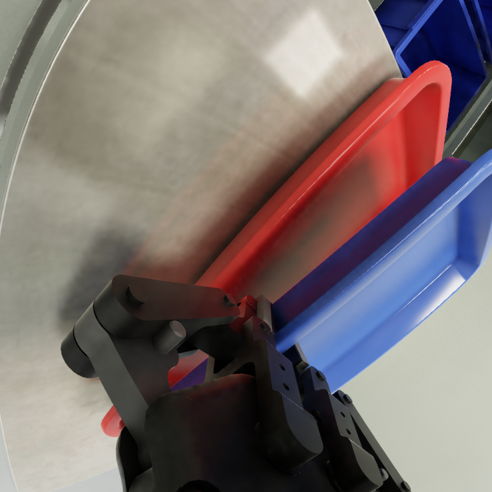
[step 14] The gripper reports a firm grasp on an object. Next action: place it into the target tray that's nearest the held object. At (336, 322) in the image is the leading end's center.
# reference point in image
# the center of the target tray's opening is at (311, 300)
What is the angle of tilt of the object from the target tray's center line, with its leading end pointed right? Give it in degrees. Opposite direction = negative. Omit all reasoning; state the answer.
+7

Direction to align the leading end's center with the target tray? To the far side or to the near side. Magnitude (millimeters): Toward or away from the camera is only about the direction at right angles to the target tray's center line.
Unclear from this view: somewhere between 3.0 mm to the far side and 17.0 mm to the far side. I'd look again from closer, or from another side.

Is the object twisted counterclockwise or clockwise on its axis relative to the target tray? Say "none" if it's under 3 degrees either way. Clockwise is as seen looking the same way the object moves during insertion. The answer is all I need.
none

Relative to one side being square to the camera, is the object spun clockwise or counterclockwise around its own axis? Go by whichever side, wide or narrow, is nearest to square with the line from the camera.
counterclockwise

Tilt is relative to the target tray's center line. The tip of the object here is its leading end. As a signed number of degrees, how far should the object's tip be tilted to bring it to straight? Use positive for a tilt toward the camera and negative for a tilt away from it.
+7°

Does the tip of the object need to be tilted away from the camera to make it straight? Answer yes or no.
no
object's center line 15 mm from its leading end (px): (347, 337)
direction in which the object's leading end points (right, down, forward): [-0.55, -0.68, 0.49]
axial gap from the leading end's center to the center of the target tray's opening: 30.6 mm
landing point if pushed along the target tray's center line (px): (311, 296)
